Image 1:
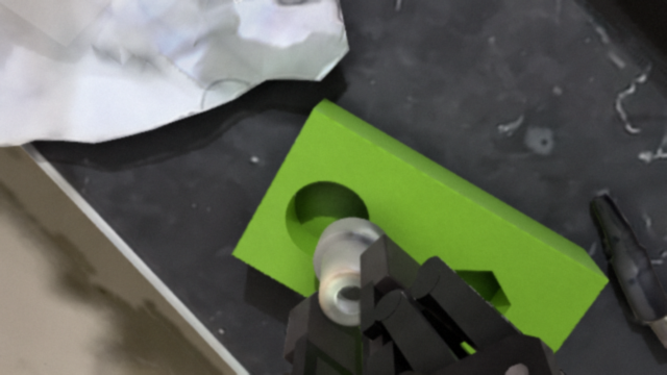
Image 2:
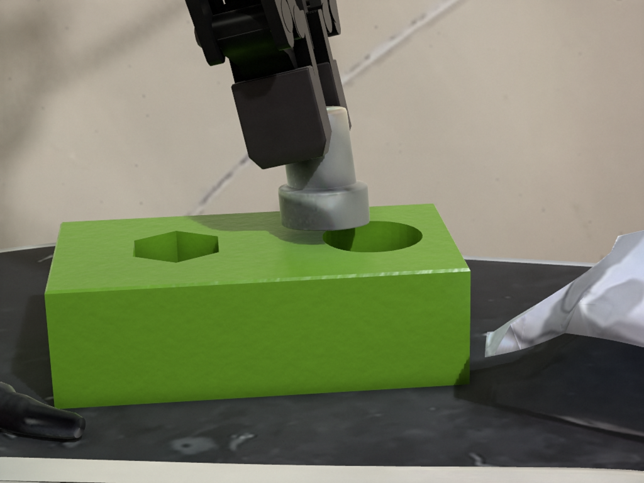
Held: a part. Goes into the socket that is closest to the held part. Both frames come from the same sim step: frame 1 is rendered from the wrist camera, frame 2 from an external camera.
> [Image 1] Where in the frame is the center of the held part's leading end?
(355, 251)
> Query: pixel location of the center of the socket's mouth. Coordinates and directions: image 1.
(327, 221)
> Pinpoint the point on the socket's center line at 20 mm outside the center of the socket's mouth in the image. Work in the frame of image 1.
(318, 244)
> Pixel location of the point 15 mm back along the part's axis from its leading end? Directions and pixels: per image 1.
(347, 277)
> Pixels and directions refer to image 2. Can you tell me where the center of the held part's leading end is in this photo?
(325, 223)
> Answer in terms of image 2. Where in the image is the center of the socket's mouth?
(372, 236)
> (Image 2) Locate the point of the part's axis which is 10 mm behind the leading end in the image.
(323, 180)
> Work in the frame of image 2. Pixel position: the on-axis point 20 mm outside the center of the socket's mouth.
(371, 152)
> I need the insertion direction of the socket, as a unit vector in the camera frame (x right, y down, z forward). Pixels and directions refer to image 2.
[0.02, 0.94, 0.33]
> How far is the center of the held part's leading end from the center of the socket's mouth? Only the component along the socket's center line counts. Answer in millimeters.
3 mm
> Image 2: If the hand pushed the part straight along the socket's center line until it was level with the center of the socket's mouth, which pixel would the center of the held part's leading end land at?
(325, 235)
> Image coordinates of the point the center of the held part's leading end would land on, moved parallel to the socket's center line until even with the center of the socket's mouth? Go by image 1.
(356, 247)
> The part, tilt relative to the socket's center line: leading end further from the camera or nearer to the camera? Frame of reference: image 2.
nearer
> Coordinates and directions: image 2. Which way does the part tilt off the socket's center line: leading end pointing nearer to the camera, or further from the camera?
nearer
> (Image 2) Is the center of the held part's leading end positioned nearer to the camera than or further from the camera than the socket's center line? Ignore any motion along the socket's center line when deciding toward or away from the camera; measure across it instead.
further
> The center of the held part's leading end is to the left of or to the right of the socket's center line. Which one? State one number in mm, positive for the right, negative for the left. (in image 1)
10
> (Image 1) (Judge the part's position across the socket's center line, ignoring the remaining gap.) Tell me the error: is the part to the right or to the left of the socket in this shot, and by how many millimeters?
To the right, 10 millimeters
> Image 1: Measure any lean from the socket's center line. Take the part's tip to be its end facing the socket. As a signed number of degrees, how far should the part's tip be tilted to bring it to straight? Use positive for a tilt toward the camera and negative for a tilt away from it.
-8°
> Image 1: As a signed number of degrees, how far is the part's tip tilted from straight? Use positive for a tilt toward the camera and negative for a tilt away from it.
+8°
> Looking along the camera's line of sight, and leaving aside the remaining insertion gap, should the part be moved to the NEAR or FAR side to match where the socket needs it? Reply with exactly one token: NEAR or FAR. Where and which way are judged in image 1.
NEAR
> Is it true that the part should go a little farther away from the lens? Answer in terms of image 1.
No
